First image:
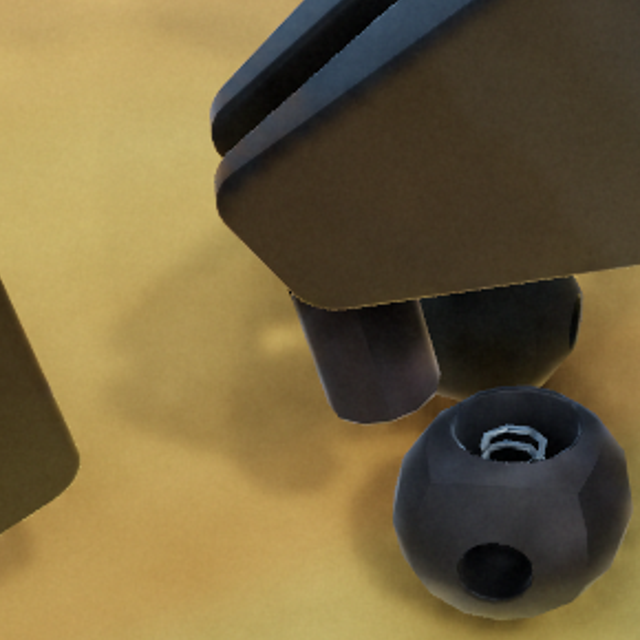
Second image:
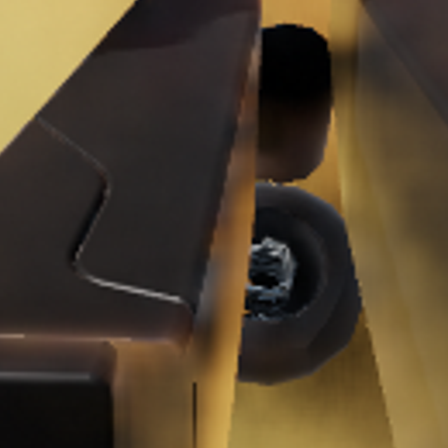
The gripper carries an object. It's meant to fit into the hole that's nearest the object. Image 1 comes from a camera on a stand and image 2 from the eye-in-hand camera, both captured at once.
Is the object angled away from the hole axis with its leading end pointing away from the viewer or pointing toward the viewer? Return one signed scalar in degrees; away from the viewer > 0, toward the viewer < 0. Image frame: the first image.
1
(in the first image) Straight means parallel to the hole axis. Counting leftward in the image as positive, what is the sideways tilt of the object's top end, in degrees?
13°
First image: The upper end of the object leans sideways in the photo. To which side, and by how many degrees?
Left, 13°
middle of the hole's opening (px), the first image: (518, 424)
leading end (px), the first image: (387, 394)
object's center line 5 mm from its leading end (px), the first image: (369, 338)
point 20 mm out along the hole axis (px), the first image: (526, 190)
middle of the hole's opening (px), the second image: (268, 264)
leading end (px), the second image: (279, 146)
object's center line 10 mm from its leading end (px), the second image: (287, 79)
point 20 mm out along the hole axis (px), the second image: (280, 196)
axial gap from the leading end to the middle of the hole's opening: 3.3 mm
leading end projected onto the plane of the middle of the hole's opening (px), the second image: (277, 159)
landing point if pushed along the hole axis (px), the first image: (387, 431)
